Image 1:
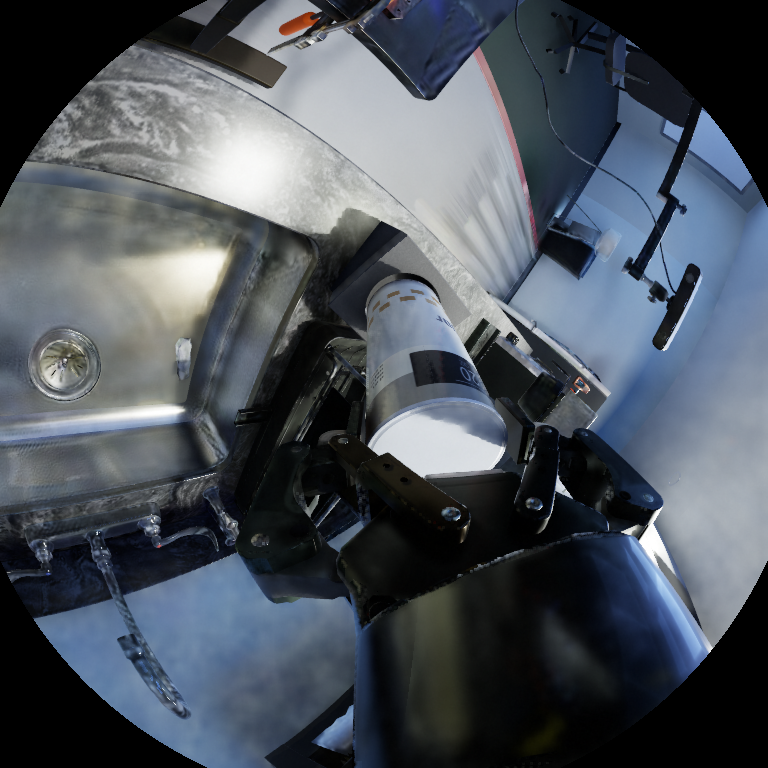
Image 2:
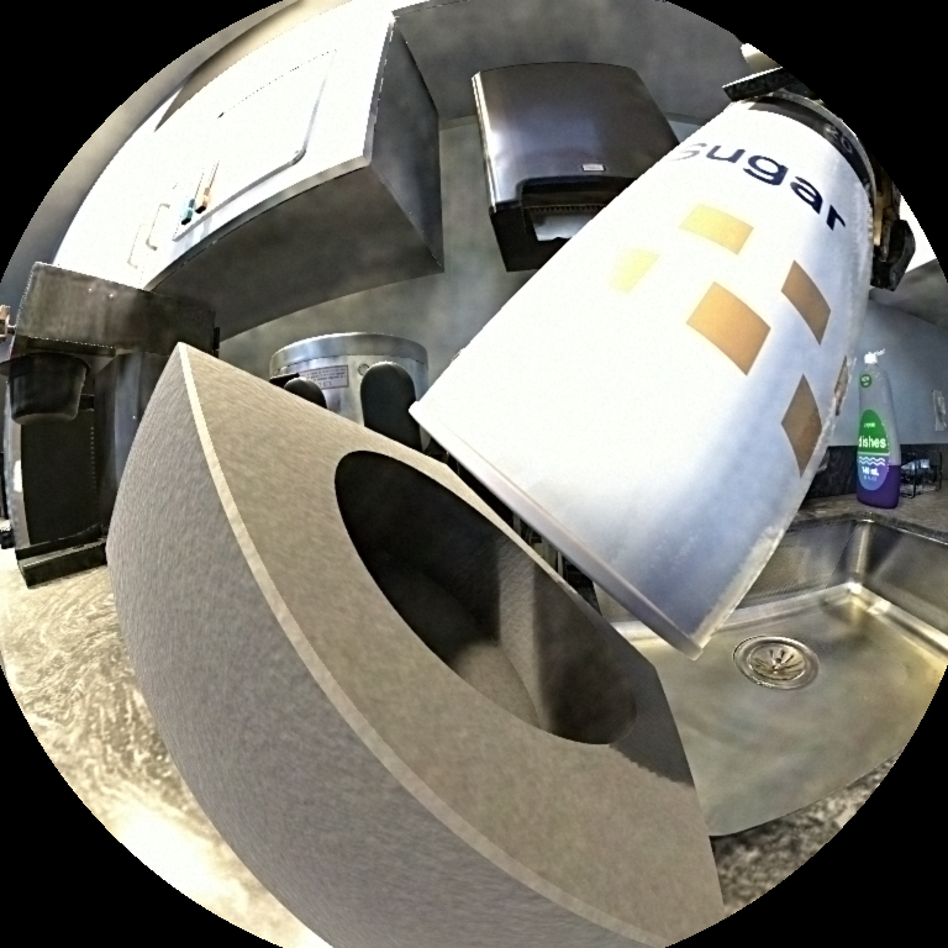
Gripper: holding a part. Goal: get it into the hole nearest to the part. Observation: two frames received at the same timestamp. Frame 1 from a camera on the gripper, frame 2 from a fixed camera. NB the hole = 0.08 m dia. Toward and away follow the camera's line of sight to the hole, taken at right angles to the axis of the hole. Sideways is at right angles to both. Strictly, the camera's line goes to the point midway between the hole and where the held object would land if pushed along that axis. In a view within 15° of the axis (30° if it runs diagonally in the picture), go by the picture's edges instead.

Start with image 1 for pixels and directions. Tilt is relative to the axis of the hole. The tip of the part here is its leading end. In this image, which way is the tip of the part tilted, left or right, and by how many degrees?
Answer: Right, 1.6 degrees

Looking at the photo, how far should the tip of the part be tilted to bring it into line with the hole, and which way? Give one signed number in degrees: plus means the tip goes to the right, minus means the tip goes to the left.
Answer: -1.6°
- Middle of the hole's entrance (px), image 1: [403, 310]

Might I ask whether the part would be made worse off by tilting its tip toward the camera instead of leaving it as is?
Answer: Yes

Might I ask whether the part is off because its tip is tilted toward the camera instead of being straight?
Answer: Yes

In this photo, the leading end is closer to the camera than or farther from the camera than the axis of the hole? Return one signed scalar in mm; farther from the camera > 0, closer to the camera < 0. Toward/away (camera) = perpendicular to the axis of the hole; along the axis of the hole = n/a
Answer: -1
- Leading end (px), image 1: [404, 314]
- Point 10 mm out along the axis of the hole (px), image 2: [537, 543]
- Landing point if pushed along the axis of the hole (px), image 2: [508, 580]
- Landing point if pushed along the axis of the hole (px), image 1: [402, 309]
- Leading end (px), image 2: [554, 532]
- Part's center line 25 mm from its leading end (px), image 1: [406, 325]
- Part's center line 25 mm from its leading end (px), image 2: [629, 439]
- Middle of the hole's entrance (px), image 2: [504, 577]
